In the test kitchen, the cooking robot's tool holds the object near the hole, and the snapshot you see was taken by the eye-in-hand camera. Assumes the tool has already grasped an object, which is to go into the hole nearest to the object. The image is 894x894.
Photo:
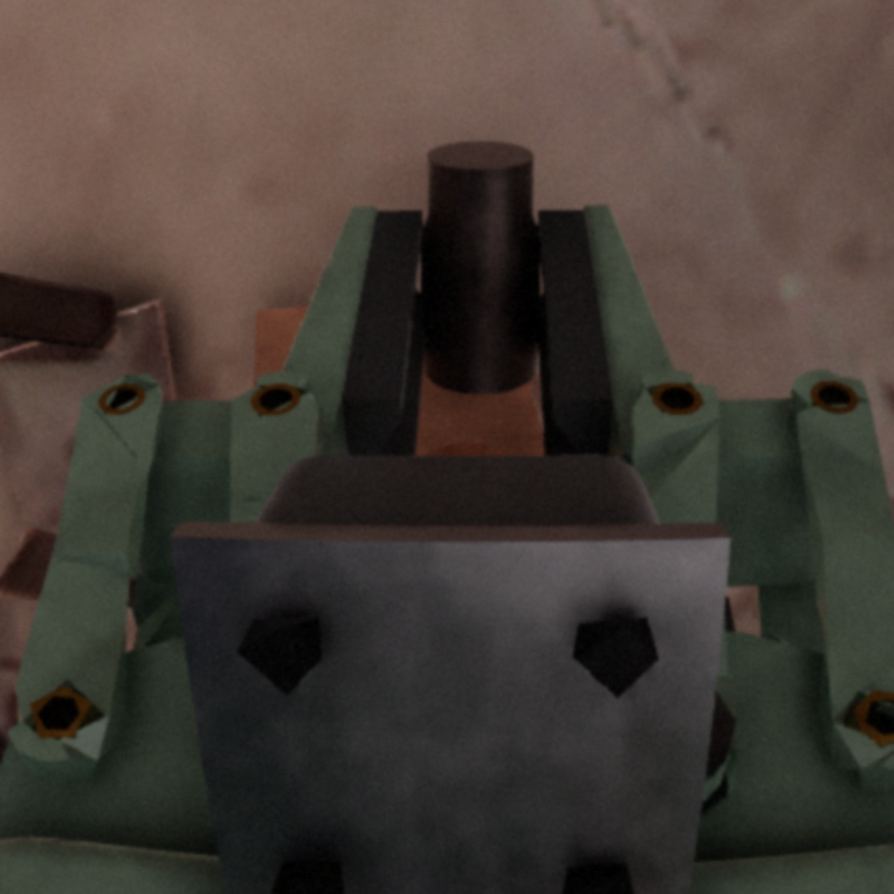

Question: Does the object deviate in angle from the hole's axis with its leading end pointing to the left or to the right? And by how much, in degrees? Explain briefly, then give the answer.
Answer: Leading end at x=480, y=366
30 mm back along its center line: x=480, y=202
If it were straight, that would be at x=483, y=216
The difference has a component of 3.5 px to the left
At about 6.29 px/mm, that's 3.5 / 6.29 = 0.6 mm
Its tail end leans asin(0.6 / 30) = 1° that way, so its leading end points to the right
Final answer: right, 1°
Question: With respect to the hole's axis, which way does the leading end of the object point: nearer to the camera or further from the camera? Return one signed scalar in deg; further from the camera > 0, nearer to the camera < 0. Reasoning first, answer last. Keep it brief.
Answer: Leading end at x=480, y=366
30 mm back along its center line: x=480, y=202
If it were straight, that would be at x=483, y=216
The difference has a component of 17.0 px further from the camera
At about 3.07 px/mm, that's 17.0 / 3.07 = 5.5 mm
Its tail end leans asin(5.5 / 30) = 11° that way, so its leading end points nearer to the camera
Final answer: -11
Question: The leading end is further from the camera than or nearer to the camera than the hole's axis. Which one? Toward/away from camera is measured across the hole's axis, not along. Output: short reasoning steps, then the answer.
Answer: Leading end at x=480, y=366, hole at x=466, y=479
Gap along the axis ≈ 29.5 mm
Pushed straight in, it lands at x=477, y=486
Its miss has a component of 6.6 px nearer to the camera
Scale that way ≈ 3.64 px/mm
Offset = 6.6 / 3.64 = 1.8 mm
Final answer: nearer
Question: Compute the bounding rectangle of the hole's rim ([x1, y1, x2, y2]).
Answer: [411, 442, 521, 519]
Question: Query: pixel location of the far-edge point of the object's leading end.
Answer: x=480, y=341
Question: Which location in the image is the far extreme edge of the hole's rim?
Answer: x=467, y=442
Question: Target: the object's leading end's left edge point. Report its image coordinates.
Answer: x=423, y=366
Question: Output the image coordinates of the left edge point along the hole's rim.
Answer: x=411, y=478
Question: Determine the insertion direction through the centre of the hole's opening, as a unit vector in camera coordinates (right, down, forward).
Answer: [-0.01, 0.79, 0.61]
